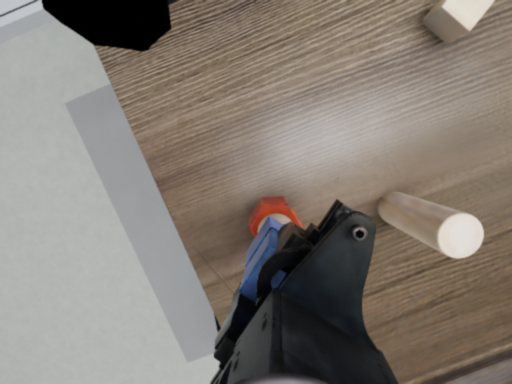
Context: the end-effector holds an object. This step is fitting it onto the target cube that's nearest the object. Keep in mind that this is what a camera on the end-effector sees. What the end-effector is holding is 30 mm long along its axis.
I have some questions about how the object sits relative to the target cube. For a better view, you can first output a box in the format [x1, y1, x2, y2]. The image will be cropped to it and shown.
[230, 230, 340, 340]
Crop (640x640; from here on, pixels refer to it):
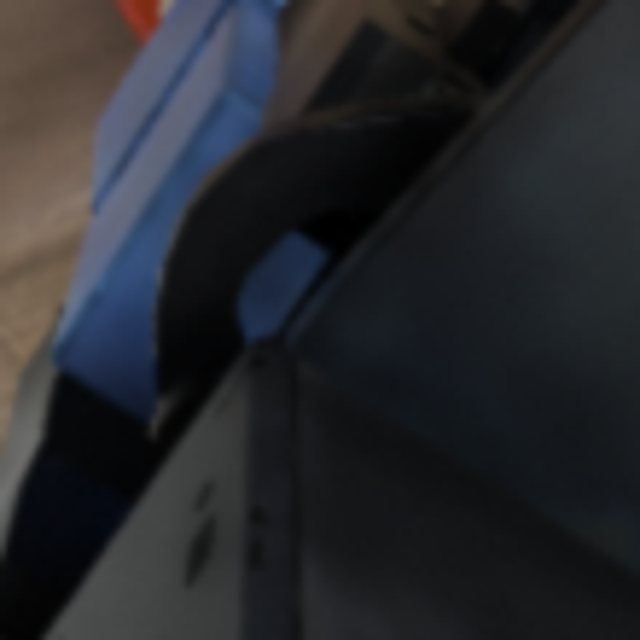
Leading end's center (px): (280, 194)
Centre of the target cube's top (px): (279, 167)
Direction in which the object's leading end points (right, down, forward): [0.07, -0.12, 0.99]
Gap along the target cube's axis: 3.1 mm
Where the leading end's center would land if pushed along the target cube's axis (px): (278, 183)
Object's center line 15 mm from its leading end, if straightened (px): (293, 253)
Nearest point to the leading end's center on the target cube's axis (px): (282, 178)
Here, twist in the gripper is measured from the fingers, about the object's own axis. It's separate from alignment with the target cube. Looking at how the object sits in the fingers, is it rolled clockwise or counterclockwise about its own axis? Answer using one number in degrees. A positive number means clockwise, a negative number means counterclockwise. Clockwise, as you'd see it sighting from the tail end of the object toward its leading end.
-0.5
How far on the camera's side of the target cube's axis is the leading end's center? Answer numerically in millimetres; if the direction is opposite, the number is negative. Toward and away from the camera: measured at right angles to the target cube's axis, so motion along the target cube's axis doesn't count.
-1.5
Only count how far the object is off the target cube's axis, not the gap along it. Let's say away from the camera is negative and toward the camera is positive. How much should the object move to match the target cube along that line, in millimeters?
+1.5 mm
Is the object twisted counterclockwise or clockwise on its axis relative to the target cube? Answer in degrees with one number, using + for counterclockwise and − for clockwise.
-0.2
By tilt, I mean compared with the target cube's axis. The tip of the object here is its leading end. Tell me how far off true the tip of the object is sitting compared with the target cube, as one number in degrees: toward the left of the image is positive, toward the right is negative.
-4.3°
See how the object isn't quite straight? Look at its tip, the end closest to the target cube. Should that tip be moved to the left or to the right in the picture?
Left
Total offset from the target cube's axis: 1.6 mm
